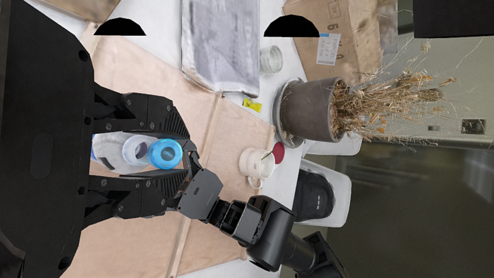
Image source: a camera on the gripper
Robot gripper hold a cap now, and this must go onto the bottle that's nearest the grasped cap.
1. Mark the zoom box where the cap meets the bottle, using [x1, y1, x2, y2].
[120, 80, 220, 180]
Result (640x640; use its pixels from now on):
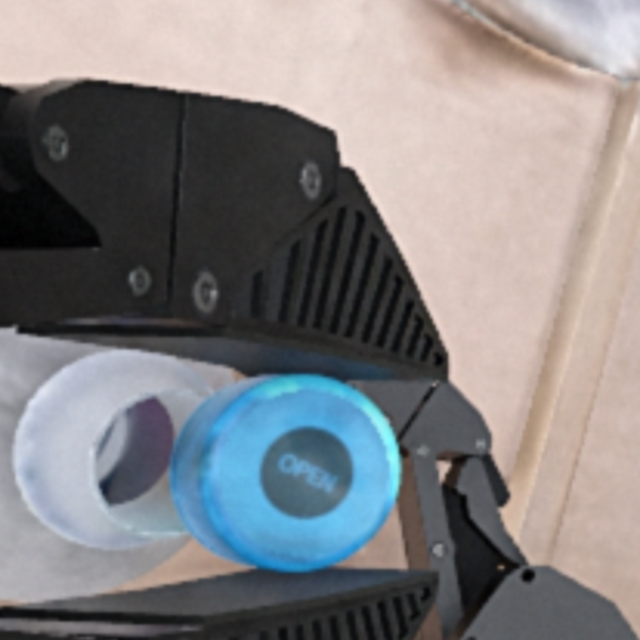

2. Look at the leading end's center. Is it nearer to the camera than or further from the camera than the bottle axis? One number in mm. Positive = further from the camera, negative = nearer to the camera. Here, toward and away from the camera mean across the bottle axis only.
+12.8

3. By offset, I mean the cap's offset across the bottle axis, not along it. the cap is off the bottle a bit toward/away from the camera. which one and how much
away, 12.8 mm

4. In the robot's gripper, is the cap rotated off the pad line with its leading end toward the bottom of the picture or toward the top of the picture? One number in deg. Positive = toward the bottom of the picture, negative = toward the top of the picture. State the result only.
0

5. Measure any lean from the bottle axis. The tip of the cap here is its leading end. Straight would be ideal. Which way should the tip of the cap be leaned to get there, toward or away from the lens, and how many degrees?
Toward the lens, 11°

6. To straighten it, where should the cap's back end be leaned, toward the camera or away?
It should be leaned away from the camera.

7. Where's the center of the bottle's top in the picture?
[168, 461]

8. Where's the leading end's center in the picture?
[272, 470]

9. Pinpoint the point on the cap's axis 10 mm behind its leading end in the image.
[292, 471]

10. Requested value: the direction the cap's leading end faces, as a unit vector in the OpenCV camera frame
[-0.64, 0.04, 0.76]

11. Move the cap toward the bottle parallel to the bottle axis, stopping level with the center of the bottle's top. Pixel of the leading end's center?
[249, 464]

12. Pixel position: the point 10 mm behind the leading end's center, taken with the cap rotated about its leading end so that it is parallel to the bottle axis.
[302, 479]

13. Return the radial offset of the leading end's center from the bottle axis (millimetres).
13.2
